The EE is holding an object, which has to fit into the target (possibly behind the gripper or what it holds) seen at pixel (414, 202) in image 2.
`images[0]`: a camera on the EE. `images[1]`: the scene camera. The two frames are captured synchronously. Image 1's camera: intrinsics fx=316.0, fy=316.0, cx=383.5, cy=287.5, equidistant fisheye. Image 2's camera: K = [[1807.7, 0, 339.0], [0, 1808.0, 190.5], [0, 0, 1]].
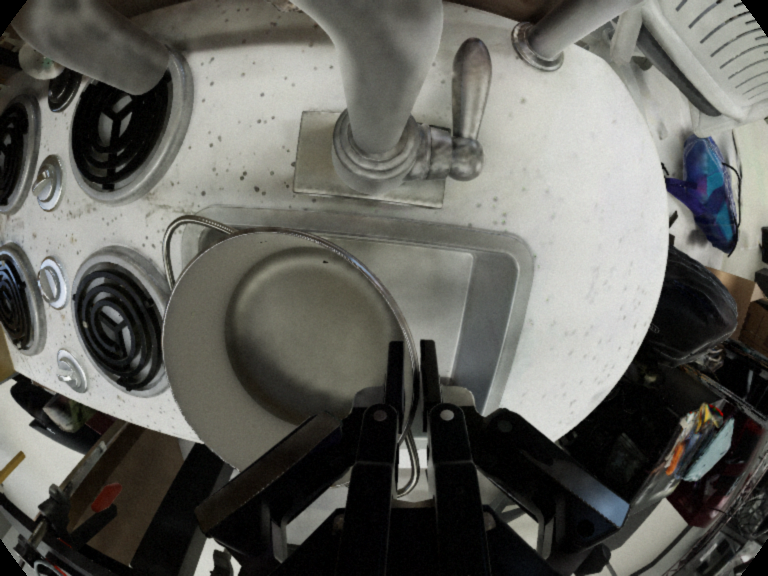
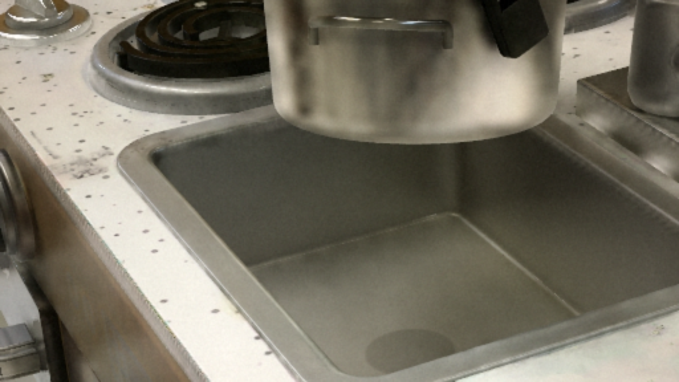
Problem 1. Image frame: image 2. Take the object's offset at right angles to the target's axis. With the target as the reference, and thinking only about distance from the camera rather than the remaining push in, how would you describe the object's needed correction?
Closer to the camera

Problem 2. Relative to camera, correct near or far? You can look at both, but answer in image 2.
Near

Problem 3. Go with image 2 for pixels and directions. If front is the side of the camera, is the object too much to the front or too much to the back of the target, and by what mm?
Too much to the back, 29 mm.

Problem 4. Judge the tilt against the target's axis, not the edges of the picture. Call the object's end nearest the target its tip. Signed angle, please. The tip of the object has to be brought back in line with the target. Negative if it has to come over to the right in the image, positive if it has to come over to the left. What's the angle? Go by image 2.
-3°

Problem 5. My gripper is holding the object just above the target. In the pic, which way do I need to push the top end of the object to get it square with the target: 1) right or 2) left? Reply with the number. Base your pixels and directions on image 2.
2

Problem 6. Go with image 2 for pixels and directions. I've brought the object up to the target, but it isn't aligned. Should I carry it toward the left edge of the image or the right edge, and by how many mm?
The left edge, 2 mm

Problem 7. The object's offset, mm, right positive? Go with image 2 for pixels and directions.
2 mm

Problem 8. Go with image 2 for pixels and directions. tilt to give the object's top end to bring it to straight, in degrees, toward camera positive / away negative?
+12°

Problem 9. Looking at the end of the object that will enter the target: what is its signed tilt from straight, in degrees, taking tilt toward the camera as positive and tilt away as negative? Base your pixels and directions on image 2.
12°

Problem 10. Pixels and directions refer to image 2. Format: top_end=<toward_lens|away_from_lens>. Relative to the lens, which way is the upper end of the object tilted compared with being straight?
top_end=away_from_lens
